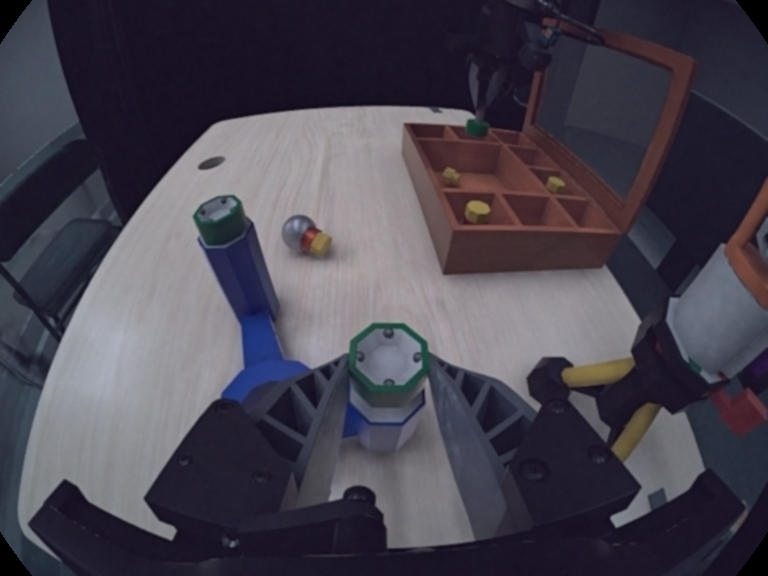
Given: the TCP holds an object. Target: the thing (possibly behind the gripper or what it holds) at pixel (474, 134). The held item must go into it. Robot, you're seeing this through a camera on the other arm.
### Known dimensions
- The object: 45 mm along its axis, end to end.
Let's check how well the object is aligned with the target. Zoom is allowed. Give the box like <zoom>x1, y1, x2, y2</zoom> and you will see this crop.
<zoom>430, 80, 530, 180</zoom>
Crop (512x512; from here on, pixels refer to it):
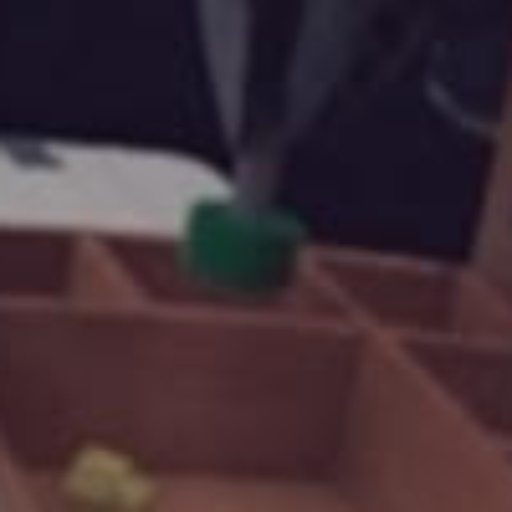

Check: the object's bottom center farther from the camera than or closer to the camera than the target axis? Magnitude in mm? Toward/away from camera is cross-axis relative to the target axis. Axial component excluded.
Unclear from this view: probably between 13 mm closer and 7 mm farther. I'd look again from closer, or from another side.

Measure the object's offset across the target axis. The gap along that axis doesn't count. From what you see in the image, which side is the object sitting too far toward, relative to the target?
The right

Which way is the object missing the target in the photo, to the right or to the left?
It's missing it to the right.
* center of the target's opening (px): (225, 277)
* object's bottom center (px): (236, 273)
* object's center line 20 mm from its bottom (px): (249, 206)
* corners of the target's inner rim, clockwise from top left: (97, 237), (288, 254), (359, 323), (153, 305)
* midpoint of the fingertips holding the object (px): (256, 154)
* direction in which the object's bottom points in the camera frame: [-0.04, 0.67, 0.74]
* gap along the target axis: 3 mm
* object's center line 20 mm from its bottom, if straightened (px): (248, 206)
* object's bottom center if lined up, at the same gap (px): (227, 266)
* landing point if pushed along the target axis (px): (234, 283)
